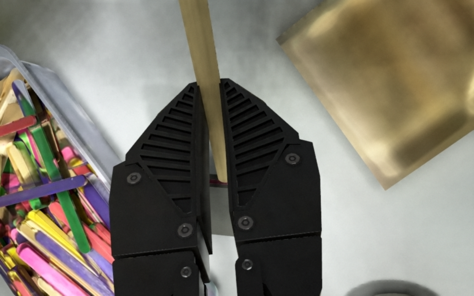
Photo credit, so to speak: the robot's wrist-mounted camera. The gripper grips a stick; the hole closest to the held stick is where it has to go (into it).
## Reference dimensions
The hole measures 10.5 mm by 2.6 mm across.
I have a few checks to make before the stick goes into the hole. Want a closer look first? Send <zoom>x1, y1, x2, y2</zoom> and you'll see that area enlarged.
<zoom>180, 110, 280, 210</zoom>
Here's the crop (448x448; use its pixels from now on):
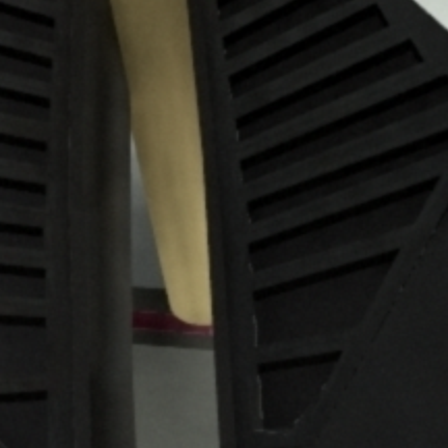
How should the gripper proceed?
Swing the stick's back end 2 deg right and 4 deg away from the camera, pivoting on its leading end. Turn it 12 deg clockwise, as seen from its back end. Shift the stick 5.4 mm left and 1.4 mm away from the camera. Then slide it straight in.
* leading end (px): [213, 319]
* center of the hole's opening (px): [169, 322]
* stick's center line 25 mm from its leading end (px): [188, 185]
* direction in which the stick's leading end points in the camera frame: [0.09, 0.66, 0.75]
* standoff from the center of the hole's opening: 1.0 mm
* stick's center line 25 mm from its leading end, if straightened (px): [194, 173]
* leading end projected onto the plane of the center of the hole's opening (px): [214, 324]
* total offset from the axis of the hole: 5.6 mm
